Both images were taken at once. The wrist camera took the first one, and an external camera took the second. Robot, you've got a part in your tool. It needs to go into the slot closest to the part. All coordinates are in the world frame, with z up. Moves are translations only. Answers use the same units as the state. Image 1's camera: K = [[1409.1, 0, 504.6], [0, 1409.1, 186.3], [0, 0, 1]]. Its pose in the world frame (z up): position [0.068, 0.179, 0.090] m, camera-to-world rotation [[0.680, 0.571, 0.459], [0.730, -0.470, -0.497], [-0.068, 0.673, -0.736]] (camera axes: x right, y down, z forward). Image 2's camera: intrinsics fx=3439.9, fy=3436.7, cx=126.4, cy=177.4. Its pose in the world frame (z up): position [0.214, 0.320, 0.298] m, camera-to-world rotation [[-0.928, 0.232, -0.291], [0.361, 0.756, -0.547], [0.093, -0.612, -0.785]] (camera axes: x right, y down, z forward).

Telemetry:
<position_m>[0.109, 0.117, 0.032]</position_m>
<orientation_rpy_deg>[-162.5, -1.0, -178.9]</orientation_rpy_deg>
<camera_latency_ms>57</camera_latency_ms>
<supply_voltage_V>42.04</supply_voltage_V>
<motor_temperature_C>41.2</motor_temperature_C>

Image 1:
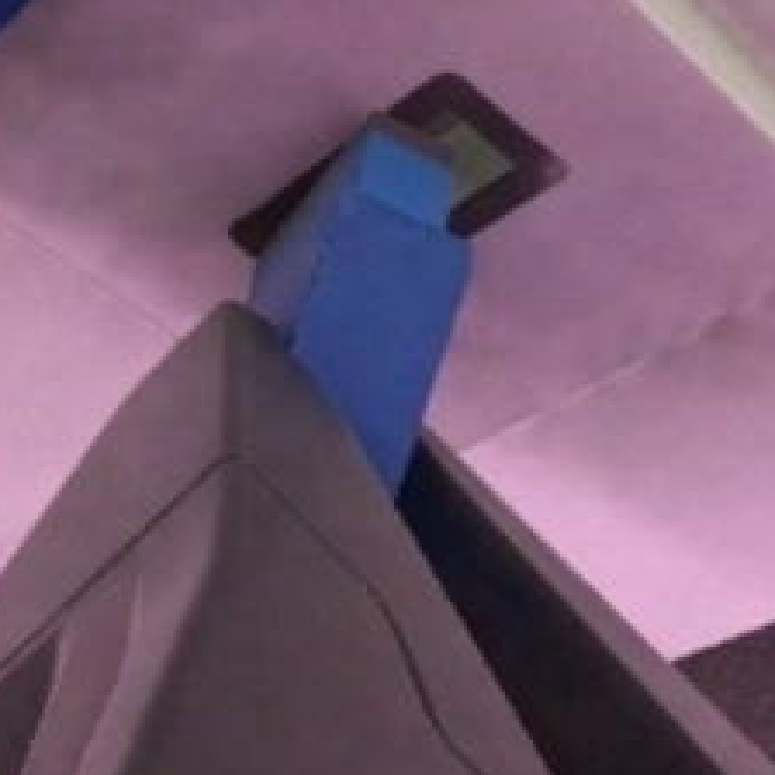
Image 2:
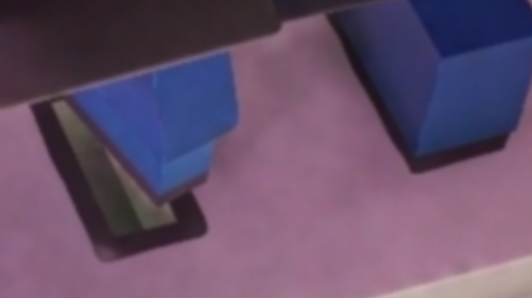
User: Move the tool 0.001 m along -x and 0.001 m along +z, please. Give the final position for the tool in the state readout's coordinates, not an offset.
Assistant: [0.108, 0.117, 0.033]

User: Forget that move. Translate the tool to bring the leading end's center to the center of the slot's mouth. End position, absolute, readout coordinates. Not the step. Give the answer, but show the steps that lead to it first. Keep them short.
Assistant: Now at [0.109, 0.117, 0.032]
Move by [0.002, 0.001, -0.001]
x: 0.109 + 0.002 = 0.111
y: 0.117 + 0.001 = 0.118
z: 0.032 - 0.001 = 0.031
So: [0.111, 0.118, 0.031]
